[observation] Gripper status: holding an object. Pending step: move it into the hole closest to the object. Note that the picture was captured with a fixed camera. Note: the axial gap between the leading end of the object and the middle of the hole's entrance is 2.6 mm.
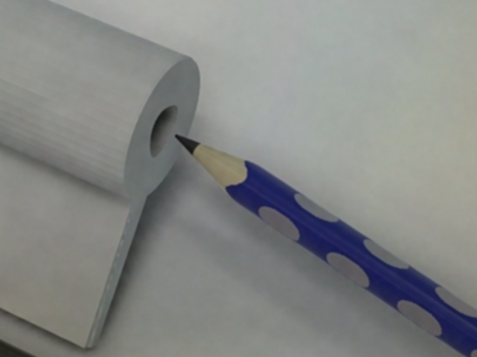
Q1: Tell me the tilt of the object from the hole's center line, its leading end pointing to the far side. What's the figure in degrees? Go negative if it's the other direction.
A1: +3
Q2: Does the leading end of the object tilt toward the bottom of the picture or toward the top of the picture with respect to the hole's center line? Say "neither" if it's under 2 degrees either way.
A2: up
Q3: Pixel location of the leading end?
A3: (175, 135)
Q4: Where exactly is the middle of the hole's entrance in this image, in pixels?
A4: (162, 129)
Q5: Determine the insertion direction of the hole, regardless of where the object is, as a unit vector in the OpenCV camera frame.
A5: [-0.84, -0.38, 0.38]
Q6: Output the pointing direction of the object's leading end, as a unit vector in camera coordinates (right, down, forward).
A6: [-0.74, -0.53, 0.41]
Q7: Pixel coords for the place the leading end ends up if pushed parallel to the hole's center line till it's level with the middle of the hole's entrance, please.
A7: (161, 129)
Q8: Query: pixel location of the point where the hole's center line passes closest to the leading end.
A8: (176, 135)
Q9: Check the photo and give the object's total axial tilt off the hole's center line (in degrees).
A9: 11
